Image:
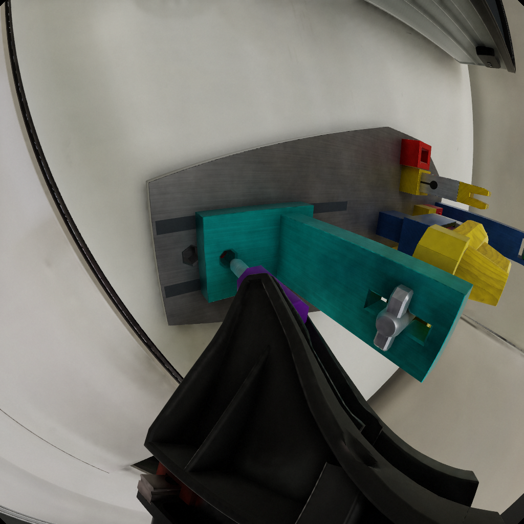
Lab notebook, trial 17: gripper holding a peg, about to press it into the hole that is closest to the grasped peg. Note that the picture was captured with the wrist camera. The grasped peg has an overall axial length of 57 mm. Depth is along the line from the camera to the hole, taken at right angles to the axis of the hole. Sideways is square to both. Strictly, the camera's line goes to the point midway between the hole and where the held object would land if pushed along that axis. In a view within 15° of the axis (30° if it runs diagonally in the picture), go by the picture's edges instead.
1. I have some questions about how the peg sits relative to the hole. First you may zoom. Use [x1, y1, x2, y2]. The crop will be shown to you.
[200, 210, 300, 310]
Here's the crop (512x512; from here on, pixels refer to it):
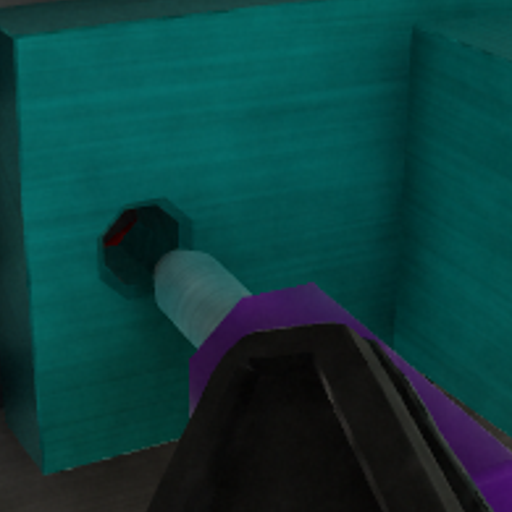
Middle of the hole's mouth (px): (146, 248)
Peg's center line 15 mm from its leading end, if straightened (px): (238, 323)
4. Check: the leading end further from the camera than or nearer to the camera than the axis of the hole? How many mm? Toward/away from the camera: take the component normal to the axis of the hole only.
Further, 3 mm
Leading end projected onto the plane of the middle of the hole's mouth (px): (166, 263)
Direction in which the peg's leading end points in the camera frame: [-0.49, -0.41, 0.77]
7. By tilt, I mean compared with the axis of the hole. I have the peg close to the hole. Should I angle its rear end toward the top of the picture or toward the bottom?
Top
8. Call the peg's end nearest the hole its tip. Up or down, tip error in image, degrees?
Up 3°
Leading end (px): (174, 270)
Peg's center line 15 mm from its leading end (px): (233, 330)
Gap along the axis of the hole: 2 mm
